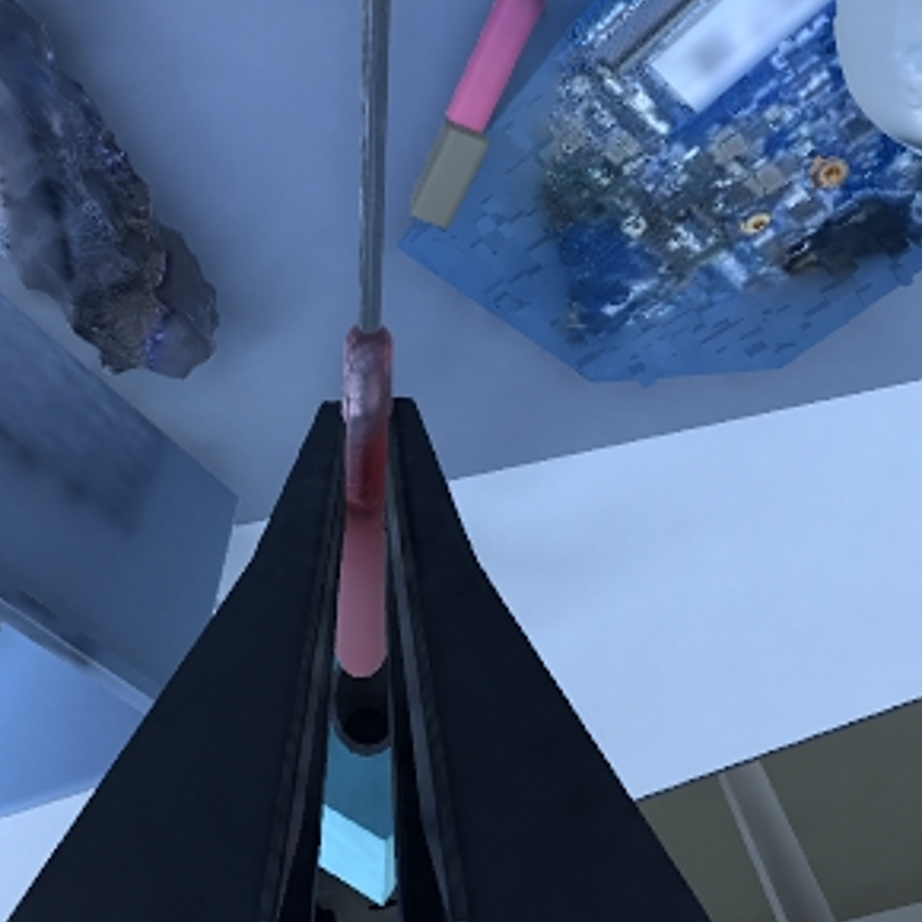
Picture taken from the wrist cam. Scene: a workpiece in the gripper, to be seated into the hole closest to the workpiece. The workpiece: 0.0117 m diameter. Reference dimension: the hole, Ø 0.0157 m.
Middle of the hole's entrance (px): (367, 696)
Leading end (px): (361, 648)
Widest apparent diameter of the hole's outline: 91 px
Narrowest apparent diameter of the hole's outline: 66 px
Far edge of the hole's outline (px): (368, 652)
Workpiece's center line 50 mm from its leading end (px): (364, 478)
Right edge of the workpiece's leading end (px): (386, 648)
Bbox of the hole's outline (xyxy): [334, 653, 400, 744]
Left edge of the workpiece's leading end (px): (336, 647)
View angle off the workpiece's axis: 26.4°
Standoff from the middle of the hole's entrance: 23.0 mm
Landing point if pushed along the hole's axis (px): (360, 708)
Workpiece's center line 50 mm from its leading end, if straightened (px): (363, 483)
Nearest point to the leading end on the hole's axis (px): (369, 636)
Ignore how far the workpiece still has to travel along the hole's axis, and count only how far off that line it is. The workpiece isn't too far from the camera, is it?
No, it isn't.
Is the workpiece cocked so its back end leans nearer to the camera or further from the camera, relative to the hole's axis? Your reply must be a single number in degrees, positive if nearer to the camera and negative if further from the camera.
-1.1
